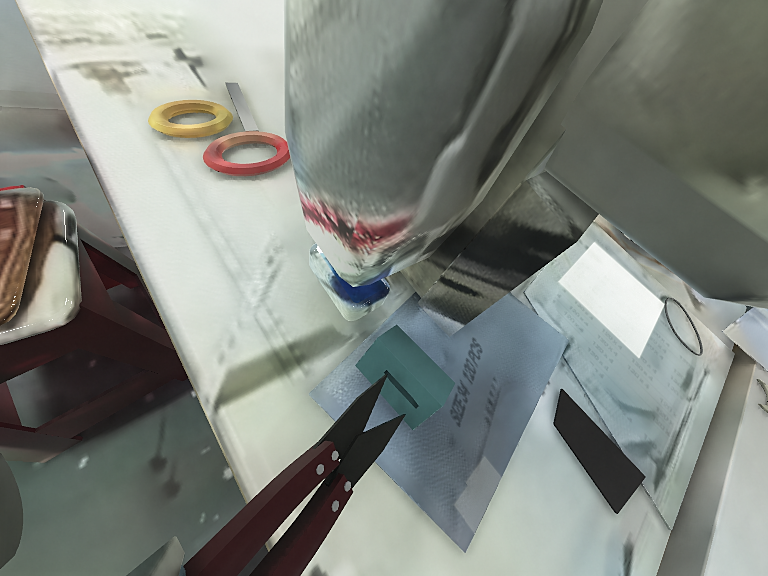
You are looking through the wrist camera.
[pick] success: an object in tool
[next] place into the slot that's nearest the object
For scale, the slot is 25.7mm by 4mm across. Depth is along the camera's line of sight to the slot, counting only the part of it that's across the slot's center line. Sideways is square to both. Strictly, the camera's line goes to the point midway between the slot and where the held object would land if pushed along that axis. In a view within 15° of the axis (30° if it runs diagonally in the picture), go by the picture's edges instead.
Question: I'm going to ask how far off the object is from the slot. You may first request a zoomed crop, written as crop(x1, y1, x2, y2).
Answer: crop(220, 300, 480, 560)
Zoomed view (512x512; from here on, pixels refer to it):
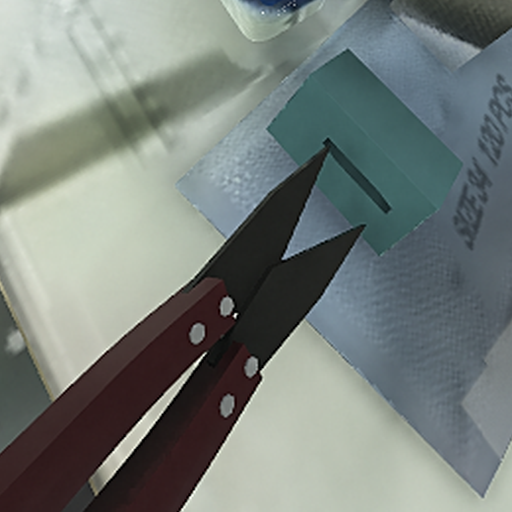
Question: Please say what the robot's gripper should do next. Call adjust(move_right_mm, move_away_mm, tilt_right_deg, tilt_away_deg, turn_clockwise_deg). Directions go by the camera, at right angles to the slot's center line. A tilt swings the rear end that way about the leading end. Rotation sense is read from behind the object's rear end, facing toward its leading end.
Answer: adjust(0.5, 6.9, 0, -5, -27)
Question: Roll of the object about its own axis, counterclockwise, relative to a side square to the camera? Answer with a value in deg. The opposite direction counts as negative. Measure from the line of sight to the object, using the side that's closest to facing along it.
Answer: -31
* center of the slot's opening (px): [356, 175]
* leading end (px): [346, 185]
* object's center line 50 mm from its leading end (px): [202, 354]
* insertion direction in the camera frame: [0.50, -0.20, 0.84]
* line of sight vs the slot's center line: 42°
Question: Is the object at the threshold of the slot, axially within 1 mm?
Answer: no
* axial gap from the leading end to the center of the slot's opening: 12.9 mm
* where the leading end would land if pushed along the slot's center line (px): [368, 159]
